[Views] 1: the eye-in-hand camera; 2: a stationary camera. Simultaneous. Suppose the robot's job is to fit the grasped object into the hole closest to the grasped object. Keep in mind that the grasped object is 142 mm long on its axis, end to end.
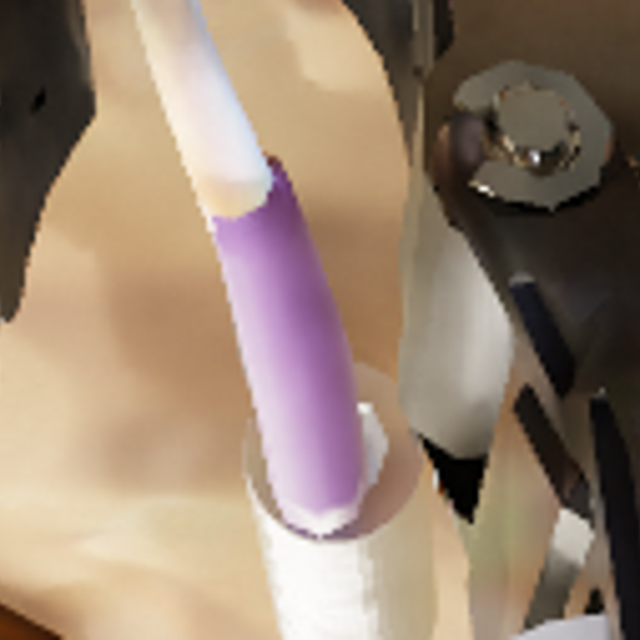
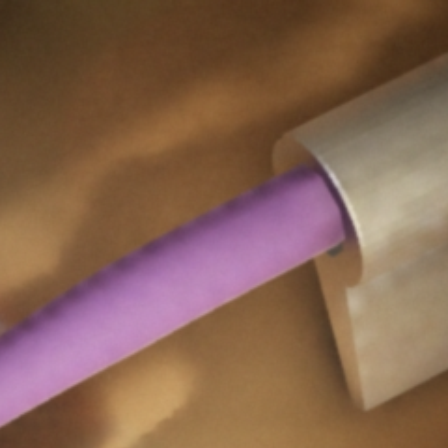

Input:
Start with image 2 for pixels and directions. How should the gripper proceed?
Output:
Shift the grasped object 0.8 mm down in the image and 5.4 mm away from the camera. Then guide it straight in.
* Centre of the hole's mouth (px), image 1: [333, 445]
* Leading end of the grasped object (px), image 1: [319, 483]
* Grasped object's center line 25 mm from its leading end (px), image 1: [302, 380]
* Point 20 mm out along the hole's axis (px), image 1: [322, 365]
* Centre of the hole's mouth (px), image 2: [315, 213]
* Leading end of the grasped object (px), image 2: [320, 204]
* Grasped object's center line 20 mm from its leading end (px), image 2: [194, 269]
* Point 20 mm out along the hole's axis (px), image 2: [193, 274]
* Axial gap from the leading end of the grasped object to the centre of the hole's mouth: 0.7 mm
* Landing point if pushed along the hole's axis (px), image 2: [324, 202]
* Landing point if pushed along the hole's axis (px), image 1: [320, 485]

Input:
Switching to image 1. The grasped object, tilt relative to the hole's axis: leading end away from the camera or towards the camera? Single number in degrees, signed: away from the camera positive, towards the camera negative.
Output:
-1

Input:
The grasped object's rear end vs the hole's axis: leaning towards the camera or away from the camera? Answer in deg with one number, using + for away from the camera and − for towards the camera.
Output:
+1

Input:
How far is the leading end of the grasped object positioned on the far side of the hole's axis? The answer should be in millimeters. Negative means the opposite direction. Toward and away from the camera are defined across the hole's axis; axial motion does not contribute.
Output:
-4.8
